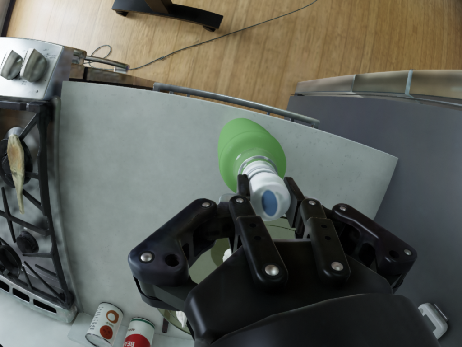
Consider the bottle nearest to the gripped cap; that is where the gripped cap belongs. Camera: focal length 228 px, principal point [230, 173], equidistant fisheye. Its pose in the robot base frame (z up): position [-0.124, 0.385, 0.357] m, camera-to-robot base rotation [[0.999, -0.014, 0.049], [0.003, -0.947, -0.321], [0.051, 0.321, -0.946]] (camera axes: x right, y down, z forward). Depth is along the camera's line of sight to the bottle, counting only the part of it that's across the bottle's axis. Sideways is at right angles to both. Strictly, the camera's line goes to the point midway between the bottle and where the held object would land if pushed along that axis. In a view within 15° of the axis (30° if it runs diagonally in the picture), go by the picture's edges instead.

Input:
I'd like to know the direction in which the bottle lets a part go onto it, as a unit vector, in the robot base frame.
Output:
[0.00, 0.00, -1.00]
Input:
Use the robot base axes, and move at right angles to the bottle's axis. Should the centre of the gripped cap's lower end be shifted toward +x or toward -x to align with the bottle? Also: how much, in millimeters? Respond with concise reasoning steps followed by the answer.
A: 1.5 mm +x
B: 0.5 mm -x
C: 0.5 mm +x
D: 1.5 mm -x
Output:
Move to the right ≈ -0.1 mm, along [0.89, 0.45, 0.00]
Move away from the viewer ≈ -3.1 mm, along [0.45, -0.89, 0.00]
x: -0.1 × 0.89 + -3.1 × 0.45 = -1.5 mm
=> D
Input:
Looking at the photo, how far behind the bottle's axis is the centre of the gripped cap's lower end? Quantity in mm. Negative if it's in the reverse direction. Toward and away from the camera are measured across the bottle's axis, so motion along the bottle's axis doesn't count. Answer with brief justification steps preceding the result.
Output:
Leading end at [265, 191], bottle at [263, 186]
Gap along the axis ≈ 3.6 mm
Pushed straight on, it lands at [265, 189]
Its miss has a component of 3.8 px away from the viewer
Scale that way ≈ 1.23 px/mm
Offset = 3.8 / 1.23 = 3.1 mm
=> 3.1
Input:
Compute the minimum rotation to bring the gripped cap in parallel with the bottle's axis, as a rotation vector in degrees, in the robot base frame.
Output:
[-4, 2, 0]
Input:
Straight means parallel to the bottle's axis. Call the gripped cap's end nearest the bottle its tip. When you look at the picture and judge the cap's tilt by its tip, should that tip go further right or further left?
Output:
The tip should go further left.
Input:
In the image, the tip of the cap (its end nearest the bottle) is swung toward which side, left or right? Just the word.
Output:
right
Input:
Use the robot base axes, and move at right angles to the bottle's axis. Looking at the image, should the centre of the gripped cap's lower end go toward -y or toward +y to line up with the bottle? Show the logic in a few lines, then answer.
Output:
Move to the right ≈ -0.1 mm, along [0.89, 0.45, 0.00]
Move away from the viewer ≈ -3.1 mm, along [0.45, -0.89, 0.00]
y: -0.1 × 0.45 + -3.1 × -0.89 = 2.7 mm
=> +y
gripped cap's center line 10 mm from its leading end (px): [268, 198]
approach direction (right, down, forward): [-0.05, -0.32, 0.95]
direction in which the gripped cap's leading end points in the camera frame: [-0.01, -0.39, 0.92]
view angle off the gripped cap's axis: 29 degrees
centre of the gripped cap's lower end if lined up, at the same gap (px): [264, 188]
